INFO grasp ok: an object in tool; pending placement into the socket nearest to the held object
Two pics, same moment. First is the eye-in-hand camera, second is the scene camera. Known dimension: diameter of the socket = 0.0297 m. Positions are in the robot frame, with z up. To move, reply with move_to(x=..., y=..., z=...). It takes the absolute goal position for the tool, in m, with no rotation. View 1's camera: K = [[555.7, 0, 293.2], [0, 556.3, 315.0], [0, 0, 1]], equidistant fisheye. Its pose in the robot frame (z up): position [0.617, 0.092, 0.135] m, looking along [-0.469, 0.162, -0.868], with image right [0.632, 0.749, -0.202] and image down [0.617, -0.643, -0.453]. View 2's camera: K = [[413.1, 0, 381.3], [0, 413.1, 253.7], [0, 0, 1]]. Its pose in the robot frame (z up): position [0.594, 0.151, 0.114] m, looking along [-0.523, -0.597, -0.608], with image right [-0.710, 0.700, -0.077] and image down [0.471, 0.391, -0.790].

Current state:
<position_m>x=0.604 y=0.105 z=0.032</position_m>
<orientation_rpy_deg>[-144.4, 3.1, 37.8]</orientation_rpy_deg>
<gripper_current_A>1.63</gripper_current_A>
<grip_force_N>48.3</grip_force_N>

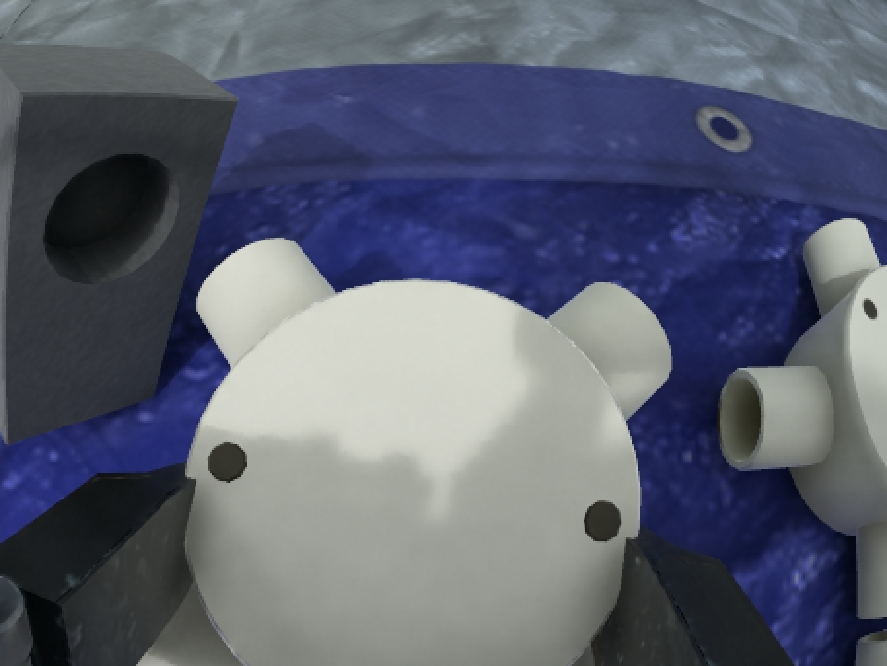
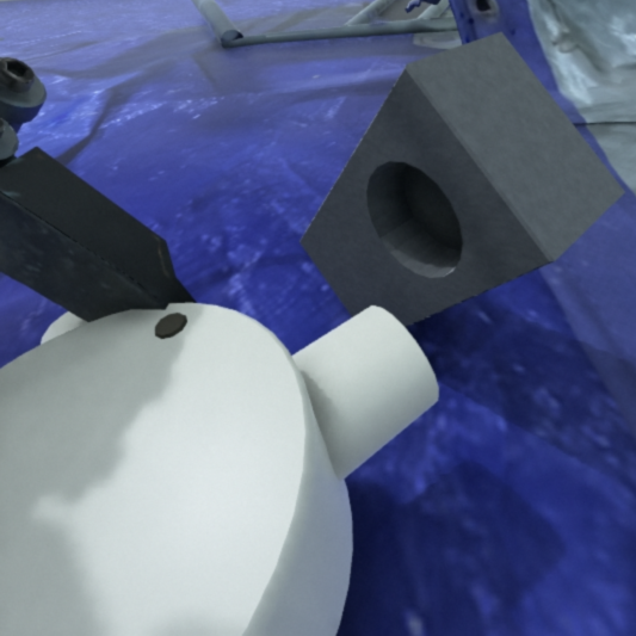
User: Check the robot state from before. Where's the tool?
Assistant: x=0.604 y=0.105 z=0.032
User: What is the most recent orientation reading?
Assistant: [-144.4, 3.1, 37.8]
